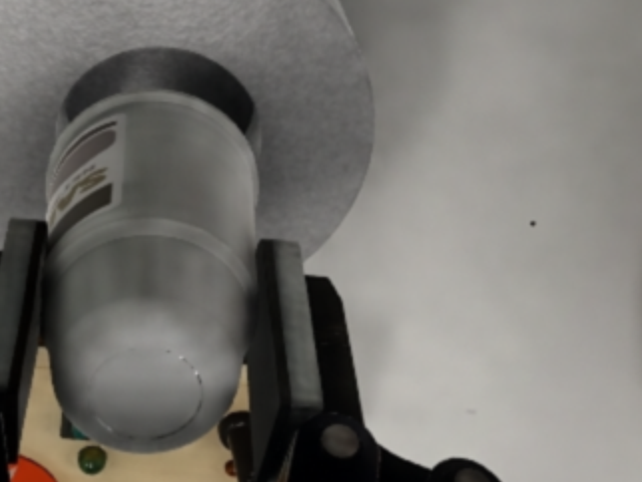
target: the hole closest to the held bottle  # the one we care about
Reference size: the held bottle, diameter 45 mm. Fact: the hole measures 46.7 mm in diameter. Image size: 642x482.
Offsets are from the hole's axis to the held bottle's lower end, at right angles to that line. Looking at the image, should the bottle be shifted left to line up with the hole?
No
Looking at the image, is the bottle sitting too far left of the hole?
Yes
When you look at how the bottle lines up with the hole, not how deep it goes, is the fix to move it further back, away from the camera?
No
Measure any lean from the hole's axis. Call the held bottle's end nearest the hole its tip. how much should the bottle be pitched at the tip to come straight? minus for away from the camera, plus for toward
+5°
